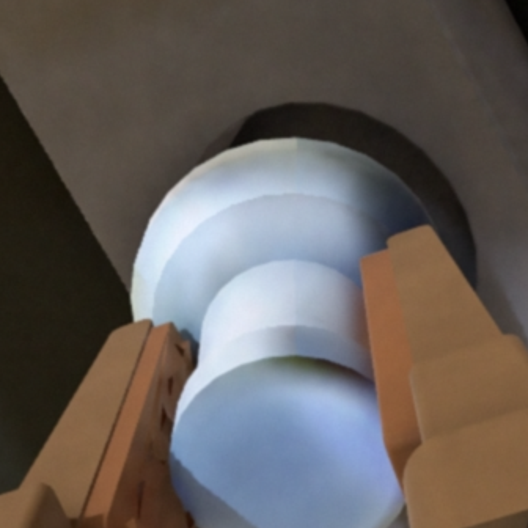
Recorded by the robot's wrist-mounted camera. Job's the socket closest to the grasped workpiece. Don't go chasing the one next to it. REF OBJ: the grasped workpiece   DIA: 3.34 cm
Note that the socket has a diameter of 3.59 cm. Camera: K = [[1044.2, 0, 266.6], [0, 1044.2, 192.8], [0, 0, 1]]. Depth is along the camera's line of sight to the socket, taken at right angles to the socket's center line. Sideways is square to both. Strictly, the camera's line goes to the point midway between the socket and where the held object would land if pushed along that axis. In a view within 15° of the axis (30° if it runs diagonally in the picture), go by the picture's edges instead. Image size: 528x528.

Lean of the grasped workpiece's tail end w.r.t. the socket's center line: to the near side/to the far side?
near side

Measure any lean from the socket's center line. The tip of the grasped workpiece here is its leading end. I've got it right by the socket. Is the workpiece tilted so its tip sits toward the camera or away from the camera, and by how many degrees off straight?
Tip away from the camera, 15°

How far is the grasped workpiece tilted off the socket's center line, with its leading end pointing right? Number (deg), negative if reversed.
-17

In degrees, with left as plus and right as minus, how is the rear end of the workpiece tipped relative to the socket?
-17°

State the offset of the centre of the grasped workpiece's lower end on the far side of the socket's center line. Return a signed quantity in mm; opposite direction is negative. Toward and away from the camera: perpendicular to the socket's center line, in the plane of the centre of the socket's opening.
0.5
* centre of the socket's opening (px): (320, 253)
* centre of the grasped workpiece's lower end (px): (290, 286)
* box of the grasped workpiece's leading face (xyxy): [137, 139, 445, 419]
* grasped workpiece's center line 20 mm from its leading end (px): (291, 380)
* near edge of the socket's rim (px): (418, 145)
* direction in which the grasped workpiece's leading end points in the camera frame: [0.02, -0.34, 0.94]
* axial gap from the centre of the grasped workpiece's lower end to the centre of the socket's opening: 8.3 mm
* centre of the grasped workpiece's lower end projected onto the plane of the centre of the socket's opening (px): (317, 256)
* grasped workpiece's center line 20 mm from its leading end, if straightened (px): (209, 376)
